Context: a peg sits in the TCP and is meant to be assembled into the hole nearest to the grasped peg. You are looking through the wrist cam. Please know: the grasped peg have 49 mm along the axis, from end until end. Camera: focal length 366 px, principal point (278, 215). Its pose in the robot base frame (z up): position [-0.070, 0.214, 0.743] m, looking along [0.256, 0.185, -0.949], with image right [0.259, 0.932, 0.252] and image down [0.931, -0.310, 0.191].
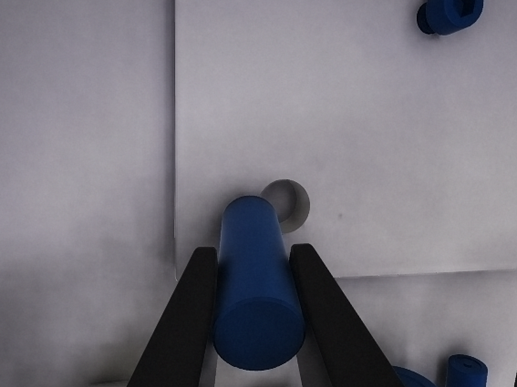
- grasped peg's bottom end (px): (249, 220)
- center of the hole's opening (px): (283, 207)
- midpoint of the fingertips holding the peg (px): (247, 257)
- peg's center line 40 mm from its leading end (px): (257, 305)
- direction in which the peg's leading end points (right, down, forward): [-0.10, -0.39, 0.91]
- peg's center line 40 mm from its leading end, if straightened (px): (288, 264)

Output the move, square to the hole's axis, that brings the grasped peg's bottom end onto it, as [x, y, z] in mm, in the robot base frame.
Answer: [0.2, 11.6, 0.0]

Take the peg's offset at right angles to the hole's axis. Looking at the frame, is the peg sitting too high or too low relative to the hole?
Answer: Too low

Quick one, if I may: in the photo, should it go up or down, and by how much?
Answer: Up, 2.9 mm

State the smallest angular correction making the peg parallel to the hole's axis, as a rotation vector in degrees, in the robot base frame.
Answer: [-11, -9, 0]

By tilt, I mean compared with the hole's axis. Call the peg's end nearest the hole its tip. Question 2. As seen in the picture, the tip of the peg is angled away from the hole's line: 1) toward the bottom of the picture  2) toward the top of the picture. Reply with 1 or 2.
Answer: 2

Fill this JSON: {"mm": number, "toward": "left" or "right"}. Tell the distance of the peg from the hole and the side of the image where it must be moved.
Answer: {"mm": 11.2, "toward": "right"}

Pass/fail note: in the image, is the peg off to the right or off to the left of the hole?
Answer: Off to the left

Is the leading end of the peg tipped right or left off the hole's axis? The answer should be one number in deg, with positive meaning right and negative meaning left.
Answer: 8

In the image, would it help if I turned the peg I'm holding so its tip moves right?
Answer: No

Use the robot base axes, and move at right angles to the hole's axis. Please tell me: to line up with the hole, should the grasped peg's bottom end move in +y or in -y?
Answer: +y
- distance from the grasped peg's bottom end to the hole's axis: 11.6 mm
